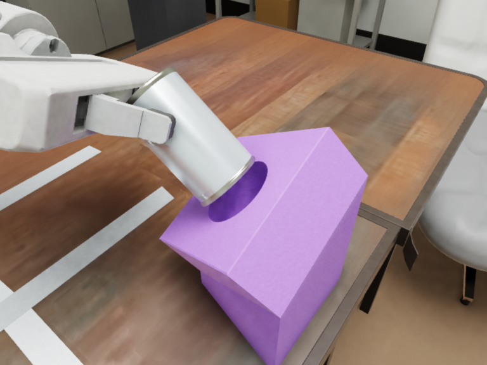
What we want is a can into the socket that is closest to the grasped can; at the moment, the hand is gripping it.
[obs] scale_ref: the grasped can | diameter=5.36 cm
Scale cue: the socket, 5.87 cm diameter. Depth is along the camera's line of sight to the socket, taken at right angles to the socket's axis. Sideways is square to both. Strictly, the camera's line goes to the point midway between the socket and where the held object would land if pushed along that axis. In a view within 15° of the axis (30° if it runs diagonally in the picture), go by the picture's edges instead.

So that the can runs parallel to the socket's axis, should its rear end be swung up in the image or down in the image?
Down

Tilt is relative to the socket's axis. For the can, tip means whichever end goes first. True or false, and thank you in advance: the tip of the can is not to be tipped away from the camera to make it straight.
False

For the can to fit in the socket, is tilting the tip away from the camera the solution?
Yes

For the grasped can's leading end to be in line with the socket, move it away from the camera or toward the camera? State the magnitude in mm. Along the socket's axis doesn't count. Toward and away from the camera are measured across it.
2.6 mm toward
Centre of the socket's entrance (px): (236, 190)
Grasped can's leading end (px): (229, 182)
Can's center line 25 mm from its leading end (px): (206, 157)
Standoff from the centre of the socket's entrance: 7.9 mm
